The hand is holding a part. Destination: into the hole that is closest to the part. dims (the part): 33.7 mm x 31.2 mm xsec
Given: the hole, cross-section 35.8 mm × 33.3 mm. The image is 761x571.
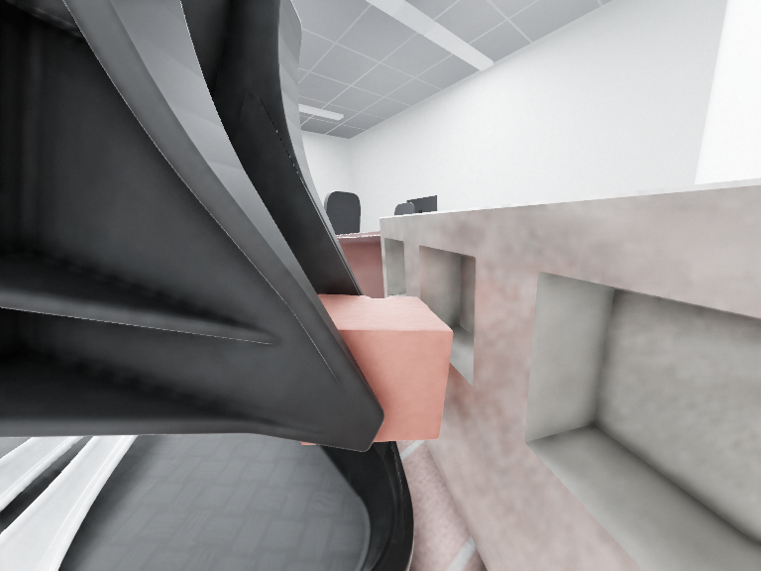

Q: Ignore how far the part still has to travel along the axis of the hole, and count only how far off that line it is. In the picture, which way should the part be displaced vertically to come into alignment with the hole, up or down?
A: Up
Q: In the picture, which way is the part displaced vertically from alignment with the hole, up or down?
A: Down
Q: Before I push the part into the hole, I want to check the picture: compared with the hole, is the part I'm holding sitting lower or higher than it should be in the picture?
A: lower
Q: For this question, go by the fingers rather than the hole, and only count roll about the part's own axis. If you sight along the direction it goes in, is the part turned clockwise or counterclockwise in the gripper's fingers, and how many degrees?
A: Counterclockwise, 5 degrees
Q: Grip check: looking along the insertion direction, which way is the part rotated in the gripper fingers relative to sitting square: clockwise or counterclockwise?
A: Counterclockwise
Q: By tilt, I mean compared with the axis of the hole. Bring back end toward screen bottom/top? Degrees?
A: Toward screen bottom, 10°
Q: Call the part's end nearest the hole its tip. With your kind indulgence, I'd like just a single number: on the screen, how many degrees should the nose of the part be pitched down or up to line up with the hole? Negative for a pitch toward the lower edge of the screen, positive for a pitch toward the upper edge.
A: +10°
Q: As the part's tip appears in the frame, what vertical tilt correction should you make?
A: Tip tilted up
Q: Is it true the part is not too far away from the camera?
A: No
